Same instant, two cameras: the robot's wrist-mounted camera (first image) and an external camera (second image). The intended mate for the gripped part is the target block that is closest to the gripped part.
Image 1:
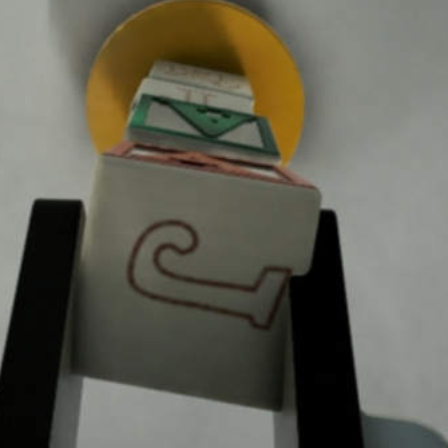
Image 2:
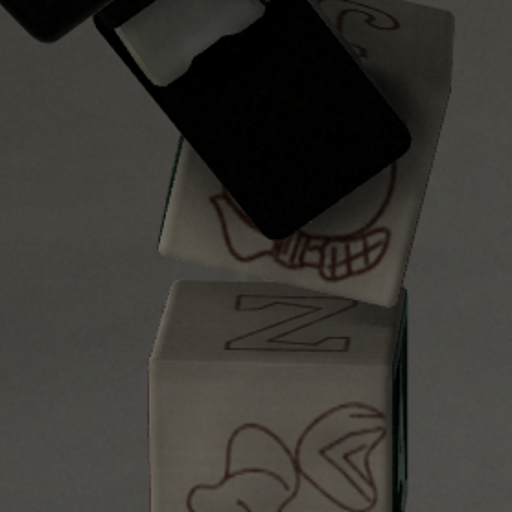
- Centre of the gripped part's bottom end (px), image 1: [189, 237]
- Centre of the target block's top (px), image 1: [188, 215]
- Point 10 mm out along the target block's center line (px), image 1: [186, 237]
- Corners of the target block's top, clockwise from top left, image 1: [124, 124], [285, 156], [249, 301], [99, 270]
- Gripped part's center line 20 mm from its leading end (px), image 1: [190, 265]
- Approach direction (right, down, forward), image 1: [0.09, -0.26, 0.96]
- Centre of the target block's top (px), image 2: [279, 320]
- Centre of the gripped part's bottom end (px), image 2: [281, 243]
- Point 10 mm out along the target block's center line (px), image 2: [279, 245]
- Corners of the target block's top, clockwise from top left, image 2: [170, 275], [409, 281], [393, 366], [145, 361]
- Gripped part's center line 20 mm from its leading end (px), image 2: [316, 95]
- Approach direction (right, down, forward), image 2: [-0.01, 0.94, 0.35]
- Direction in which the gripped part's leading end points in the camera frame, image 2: [-0.24, 0.91, 0.33]
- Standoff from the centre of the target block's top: 10.5 mm
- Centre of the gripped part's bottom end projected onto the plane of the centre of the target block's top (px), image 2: [281, 321]
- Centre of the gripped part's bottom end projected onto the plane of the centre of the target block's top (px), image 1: [190, 214]
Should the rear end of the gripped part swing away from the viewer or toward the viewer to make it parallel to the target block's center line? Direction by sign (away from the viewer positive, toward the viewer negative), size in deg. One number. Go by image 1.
13
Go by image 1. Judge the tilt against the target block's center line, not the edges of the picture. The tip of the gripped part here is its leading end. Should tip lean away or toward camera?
toward
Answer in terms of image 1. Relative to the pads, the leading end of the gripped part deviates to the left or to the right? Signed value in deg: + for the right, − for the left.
0
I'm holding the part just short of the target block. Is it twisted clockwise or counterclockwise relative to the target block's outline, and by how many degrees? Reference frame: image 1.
Counterclockwise, 2 degrees.
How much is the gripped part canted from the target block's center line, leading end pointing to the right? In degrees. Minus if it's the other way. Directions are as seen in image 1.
-1
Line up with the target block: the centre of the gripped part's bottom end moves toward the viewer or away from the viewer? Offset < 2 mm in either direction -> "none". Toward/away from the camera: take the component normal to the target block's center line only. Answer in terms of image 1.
none
